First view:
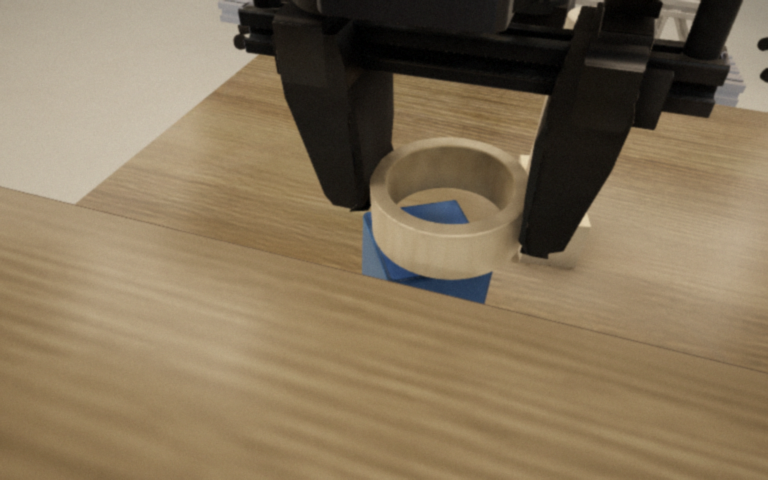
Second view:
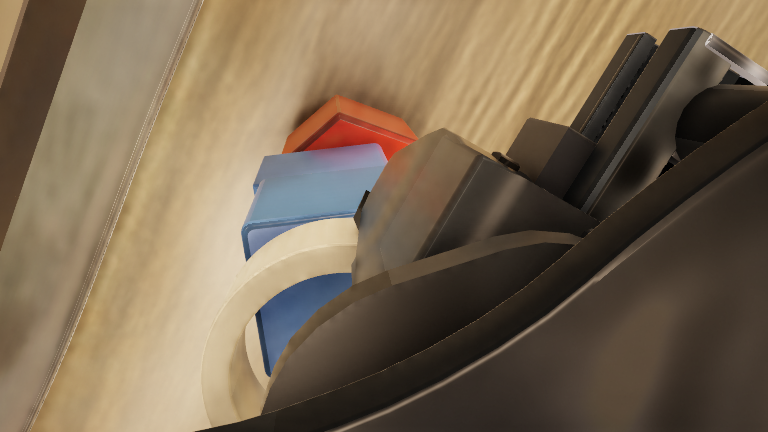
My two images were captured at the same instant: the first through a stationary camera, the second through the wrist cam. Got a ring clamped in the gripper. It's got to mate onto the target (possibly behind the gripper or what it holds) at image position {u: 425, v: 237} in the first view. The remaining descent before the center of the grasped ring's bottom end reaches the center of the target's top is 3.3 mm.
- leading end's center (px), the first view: x=446, y=225
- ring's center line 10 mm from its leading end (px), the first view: x=448, y=196
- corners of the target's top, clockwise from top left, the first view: x=360, y=210, x=456, y=197, x=497, y=266, x=388, y=284
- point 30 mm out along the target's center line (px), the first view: x=437, y=143
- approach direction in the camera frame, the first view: [-0.04, 0.74, 0.67]
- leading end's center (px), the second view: x=344, y=335
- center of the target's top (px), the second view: x=340, y=296
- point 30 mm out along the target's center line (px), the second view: x=347, y=402
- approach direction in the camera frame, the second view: [-0.10, -0.30, 0.95]
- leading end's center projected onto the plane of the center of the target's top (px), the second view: x=343, y=326
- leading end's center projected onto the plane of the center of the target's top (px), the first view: x=445, y=234
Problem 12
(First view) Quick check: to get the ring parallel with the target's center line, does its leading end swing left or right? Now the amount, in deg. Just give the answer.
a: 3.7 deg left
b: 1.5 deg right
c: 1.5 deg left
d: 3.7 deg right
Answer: a
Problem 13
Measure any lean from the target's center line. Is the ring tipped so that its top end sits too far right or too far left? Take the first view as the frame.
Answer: left
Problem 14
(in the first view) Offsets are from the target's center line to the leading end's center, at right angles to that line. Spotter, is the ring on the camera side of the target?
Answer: No
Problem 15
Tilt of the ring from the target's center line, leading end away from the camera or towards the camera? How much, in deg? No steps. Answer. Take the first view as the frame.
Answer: 2.1 deg away
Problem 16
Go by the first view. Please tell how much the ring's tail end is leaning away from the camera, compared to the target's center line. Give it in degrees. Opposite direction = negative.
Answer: -2.1
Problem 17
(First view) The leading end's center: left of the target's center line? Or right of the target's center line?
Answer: right
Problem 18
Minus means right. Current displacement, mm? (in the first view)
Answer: -5.2 mm
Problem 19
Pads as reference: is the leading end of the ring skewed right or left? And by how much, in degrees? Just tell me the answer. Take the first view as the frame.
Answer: 0.0 deg
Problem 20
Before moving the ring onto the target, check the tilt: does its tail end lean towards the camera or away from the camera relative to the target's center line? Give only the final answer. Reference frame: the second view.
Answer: towards
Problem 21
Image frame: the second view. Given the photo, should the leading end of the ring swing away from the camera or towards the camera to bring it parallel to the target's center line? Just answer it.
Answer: towards
